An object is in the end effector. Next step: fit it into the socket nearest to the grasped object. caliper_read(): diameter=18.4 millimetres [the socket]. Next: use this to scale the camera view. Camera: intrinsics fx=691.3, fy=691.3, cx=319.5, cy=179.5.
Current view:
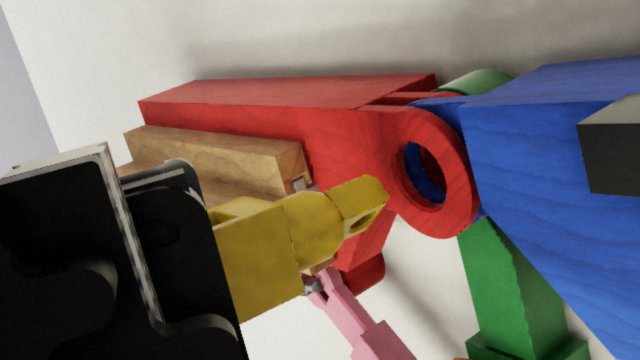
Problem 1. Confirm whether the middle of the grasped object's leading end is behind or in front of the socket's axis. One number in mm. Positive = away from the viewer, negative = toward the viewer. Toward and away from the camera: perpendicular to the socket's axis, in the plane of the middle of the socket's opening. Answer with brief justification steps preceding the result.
Leading end at (375, 198), socket at (417, 176)
Gap along the axis ≈ 9.8 mm
Pushed straight in, it lands at (403, 183)
Its miss has a component of 16.2 px away from the viewer
Scale that way ≈ 2.25 px/mm
Offset = 16.2 / 2.25 = 7.2 mm
Final answer: 7.2
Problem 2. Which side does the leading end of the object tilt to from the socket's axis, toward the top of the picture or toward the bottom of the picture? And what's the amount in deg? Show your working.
Leading end at (375, 198)
30 mm back along its center line: (278, 240)
If it were straight, that would be at (282, 249)
The difference has a component of 9.4 px toward the top of the picture
At about 4.2 px/mm, that's 9.4 / 4.2 = 2.2 mm
Its back end leans asin(2.2 / 30) = 4° that way, so its leading end points toward the bottom of the picture
Final answer: 4 deg down
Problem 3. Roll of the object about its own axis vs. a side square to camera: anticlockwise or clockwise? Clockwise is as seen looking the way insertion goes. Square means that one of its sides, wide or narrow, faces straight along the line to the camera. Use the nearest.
Anticlockwise
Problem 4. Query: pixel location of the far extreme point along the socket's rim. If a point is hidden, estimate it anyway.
(398, 187)
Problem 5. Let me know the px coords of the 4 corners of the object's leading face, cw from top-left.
(376, 173), (393, 197), (374, 222), (359, 200)
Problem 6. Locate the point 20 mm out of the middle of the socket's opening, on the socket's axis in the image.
(359, 208)
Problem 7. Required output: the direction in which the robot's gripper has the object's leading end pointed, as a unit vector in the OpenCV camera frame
[0.81, -0.32, 0.49]
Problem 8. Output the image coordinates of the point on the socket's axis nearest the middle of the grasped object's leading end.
(389, 192)
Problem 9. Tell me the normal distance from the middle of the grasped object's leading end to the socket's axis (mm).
7.2
